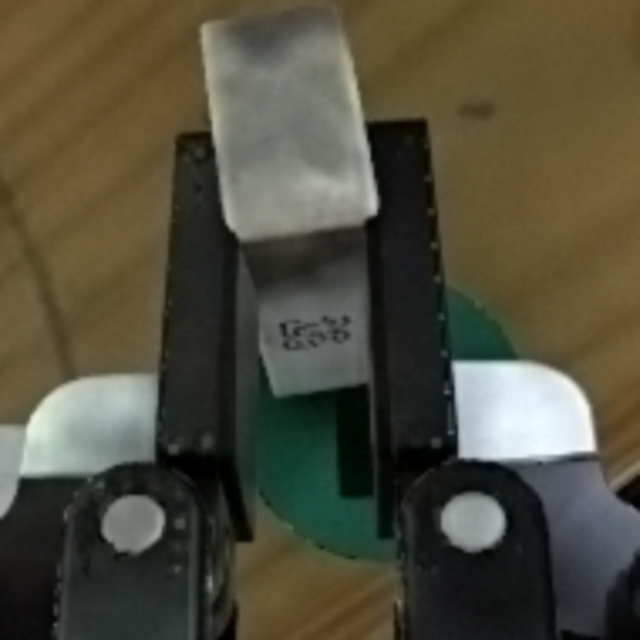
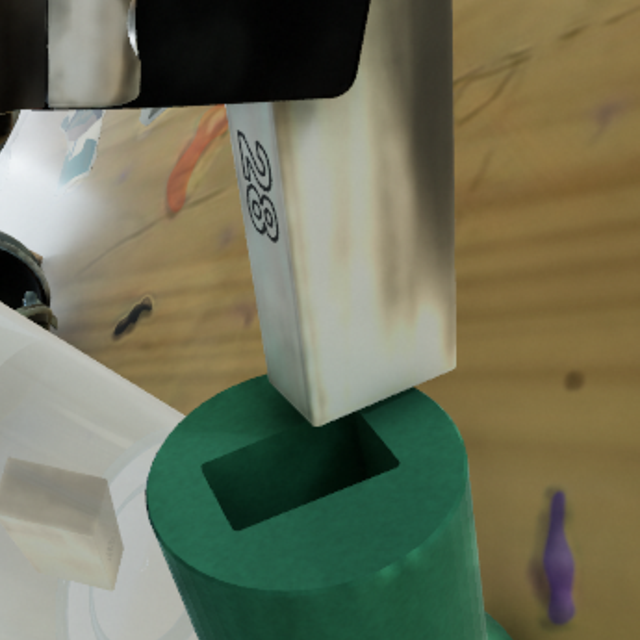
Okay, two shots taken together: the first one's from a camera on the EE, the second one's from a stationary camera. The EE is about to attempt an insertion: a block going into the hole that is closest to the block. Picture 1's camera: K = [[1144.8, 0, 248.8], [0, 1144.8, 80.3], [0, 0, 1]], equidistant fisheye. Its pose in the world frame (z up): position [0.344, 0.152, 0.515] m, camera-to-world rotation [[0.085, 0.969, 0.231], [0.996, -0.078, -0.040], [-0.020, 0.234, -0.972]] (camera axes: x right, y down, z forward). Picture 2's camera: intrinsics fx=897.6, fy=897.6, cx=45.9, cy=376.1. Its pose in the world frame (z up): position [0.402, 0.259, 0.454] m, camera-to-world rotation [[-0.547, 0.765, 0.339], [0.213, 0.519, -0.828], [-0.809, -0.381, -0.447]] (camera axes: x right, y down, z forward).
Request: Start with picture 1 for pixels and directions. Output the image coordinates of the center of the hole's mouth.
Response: (386, 415)
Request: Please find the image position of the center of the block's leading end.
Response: (309, 316)
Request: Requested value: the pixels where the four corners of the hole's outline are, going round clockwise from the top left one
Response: (333, 338), (431, 333), (440, 493), (339, 498)
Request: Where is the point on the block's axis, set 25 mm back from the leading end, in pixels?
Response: (304, 270)
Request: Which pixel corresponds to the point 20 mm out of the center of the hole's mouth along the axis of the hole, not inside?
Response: (393, 402)
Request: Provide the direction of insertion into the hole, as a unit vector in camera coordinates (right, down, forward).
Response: [0.07, 0.37, 0.93]
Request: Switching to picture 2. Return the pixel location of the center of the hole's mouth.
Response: (295, 465)
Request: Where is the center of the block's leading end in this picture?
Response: (359, 376)
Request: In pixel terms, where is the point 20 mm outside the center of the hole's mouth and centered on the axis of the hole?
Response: (268, 362)
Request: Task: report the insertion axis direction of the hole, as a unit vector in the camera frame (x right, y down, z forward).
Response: [0.34, 0.76, 0.56]
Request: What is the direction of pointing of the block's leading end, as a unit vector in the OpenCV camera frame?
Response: [0.26, 0.79, 0.55]
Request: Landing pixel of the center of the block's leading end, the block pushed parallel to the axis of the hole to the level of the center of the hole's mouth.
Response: (361, 382)
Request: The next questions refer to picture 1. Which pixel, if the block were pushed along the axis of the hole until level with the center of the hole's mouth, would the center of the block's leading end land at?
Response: (310, 318)
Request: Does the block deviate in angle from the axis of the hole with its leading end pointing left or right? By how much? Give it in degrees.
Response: 1 degree right
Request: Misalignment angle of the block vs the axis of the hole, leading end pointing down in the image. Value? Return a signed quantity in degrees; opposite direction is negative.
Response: +5
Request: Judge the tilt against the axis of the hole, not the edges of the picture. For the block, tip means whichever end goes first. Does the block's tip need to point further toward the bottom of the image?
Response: No
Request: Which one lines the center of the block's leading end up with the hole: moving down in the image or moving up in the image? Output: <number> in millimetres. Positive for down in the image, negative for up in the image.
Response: +15.9
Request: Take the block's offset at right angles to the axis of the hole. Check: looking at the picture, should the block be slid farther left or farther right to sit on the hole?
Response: Farther right
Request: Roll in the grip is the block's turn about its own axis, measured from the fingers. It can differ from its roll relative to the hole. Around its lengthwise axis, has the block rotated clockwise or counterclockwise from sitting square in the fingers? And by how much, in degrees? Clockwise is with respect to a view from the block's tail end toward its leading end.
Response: 7 degrees counterclockwise
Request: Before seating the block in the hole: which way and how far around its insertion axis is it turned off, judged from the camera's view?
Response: counterclockwise 7°
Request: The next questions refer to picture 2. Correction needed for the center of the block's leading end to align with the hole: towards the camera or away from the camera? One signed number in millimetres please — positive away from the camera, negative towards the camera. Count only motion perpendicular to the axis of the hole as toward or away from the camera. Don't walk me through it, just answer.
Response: -15.6
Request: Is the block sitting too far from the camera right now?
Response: Yes
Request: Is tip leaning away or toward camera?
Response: toward
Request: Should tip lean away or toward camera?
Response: away
